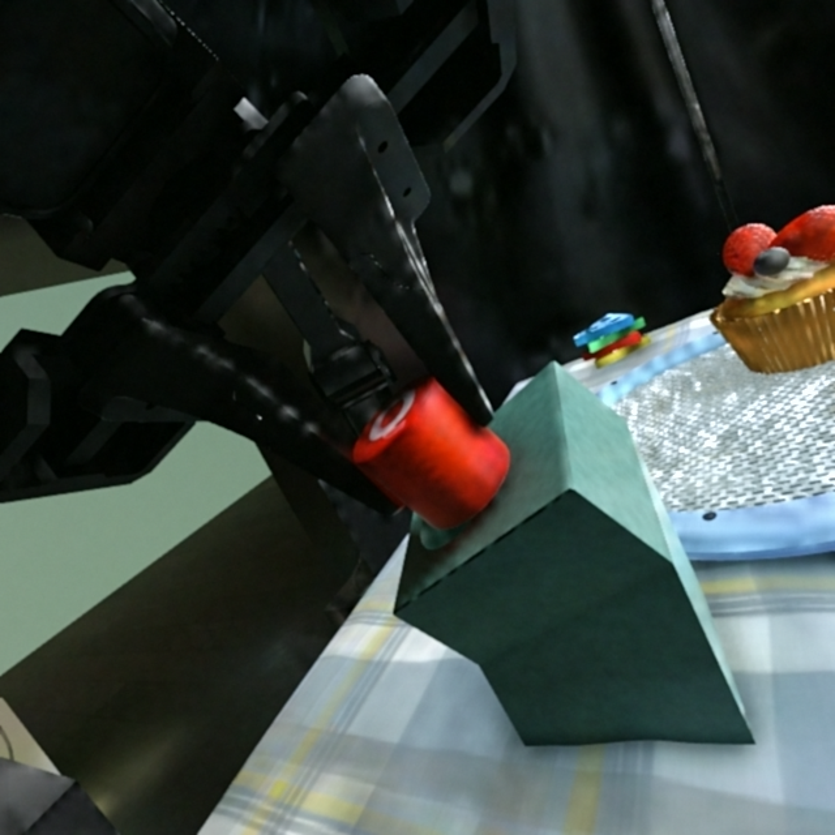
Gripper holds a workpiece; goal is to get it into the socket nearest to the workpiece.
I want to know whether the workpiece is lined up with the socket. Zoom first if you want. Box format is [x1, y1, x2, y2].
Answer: [320, 360, 610, 650]
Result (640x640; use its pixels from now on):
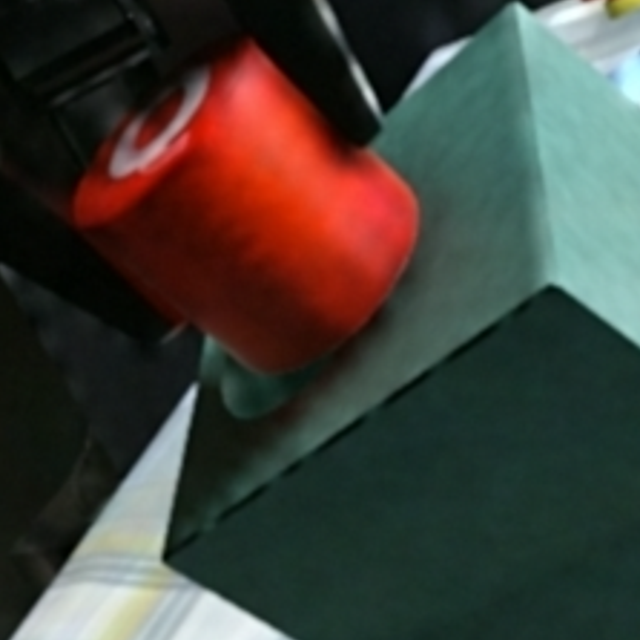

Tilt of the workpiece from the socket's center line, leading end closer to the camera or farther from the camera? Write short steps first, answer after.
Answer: If it were straight, the workpiece would be seen about 67° from end-on
It's seen about 63° from end-on
Its back end leans 67 - 63 = 4° closer to the camera, so its leading end points farther from the camera
=> Farther

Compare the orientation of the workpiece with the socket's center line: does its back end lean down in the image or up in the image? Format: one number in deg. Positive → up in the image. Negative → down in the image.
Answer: 6

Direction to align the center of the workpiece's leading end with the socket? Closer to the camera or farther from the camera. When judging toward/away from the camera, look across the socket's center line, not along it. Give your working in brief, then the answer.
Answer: Leading end at (325, 276), socket at (300, 303)
Gap along the axis ≈ 2.2 mm
Pushed straight in, it lands at (339, 285)
Its miss has a component of 22.5 px closer to the camera
Scale that way ≈ 3.22 px/mm
Offset = 22.5 / 3.22 = 7.0 mm
=> Farther

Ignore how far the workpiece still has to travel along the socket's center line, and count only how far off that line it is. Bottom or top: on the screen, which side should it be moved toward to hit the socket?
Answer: bottom

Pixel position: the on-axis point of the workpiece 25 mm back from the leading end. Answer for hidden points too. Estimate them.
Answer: (182, 145)

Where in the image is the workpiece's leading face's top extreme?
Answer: (401, 184)

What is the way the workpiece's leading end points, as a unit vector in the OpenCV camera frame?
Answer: [0.70, 0.65, 0.31]

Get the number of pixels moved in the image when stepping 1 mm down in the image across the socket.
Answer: 7.8

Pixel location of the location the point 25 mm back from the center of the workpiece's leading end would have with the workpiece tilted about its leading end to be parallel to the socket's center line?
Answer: (163, 162)
